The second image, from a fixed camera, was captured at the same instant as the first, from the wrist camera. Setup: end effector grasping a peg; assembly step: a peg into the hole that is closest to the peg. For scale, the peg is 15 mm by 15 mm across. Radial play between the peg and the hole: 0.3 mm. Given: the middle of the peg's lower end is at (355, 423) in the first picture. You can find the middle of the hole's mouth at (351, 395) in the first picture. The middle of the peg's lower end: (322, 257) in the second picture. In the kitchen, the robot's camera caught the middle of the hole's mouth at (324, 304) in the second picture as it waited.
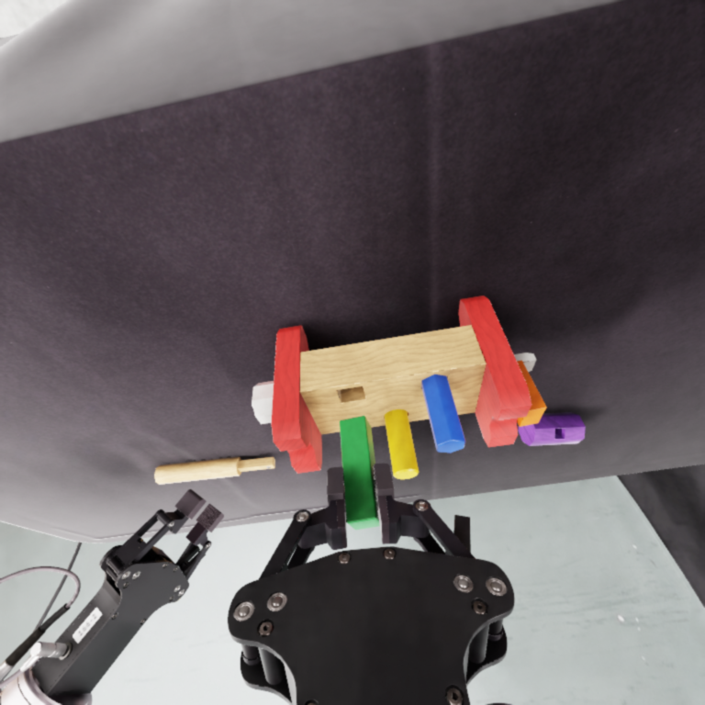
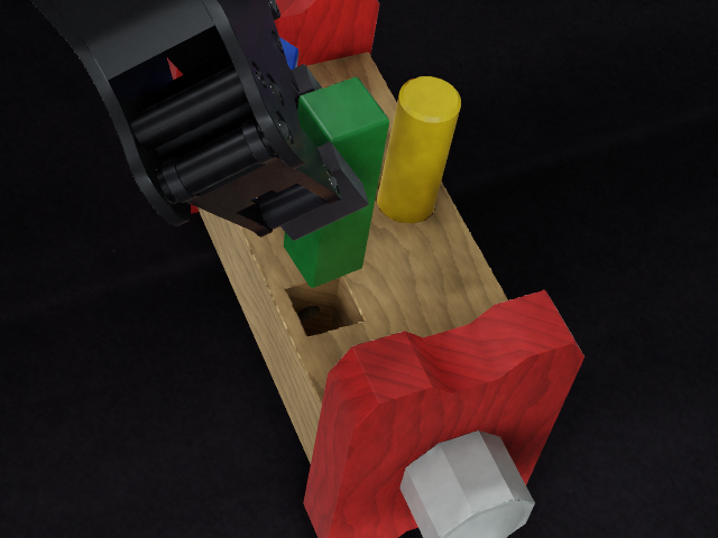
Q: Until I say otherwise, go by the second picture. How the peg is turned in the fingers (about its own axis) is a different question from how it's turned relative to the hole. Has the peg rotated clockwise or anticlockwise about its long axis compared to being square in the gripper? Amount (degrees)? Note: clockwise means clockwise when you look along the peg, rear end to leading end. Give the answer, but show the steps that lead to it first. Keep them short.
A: Across its leading end, its midline runs from (295, 268) to (349, 246)
Square in the fingers, that would run from (292, 262) to (352, 252)
So it's rolled about 14° anticlockwise
Answer: anticlockwise, 14 degrees

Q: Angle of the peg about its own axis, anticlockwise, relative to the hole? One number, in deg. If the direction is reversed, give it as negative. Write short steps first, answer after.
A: Across its leading end, its midline runs from (295, 268) to (349, 246)
Matched to the hole, that would run from (294, 265) to (351, 249)
So it's rolled about 7° anticlockwise
Answer: 7

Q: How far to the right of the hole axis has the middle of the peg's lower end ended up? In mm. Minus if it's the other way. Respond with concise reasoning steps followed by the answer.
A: Leading end at (322, 257), hole at (324, 304)
Gap along the axis ≈ 20.0 mm
Pushed straight in, it lands at (315, 304)
Its miss has a component of 9.3 px to the left
Scale that way ≈ 3.95 px/mm
Offset = 9.3 / 3.95 = 2.4 mm
Answer: -2.4

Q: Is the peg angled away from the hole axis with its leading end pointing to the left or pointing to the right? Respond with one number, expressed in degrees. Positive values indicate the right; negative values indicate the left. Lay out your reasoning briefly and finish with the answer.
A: Leading end at (322, 257)
50 mm back along its center line: (342, 119)
If it were straight, that would be at (345, 119)
The difference has a component of 2.5 px to the left
At about 4.68 px/mm, that's 2.5 / 4.68 = 0.5 mm
Its rear end leans asin(0.5 / 50) = 1° that way, so its leading end points to the right
Answer: 1

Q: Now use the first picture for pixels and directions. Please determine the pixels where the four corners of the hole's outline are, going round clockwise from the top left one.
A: (336, 390), (362, 386), (366, 399), (341, 403)

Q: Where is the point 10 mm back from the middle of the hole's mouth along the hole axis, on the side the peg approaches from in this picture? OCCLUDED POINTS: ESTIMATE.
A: (353, 409)

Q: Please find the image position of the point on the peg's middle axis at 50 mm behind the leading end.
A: (364, 516)

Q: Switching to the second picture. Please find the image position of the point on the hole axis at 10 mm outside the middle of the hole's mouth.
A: (328, 281)

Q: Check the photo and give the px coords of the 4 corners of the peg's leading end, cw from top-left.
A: (281, 245), (334, 224), (365, 269), (310, 291)

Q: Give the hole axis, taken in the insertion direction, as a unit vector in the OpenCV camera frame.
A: [-0.12, 0.58, 0.80]

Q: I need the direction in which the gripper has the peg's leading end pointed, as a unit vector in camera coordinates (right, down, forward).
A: [-0.11, 0.58, 0.81]

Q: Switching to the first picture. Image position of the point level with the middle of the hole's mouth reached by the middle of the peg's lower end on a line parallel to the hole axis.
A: (352, 393)

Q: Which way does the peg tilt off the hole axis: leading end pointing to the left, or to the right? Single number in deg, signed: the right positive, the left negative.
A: 0

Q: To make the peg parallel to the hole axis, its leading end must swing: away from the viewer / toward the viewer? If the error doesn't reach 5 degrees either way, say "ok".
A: ok
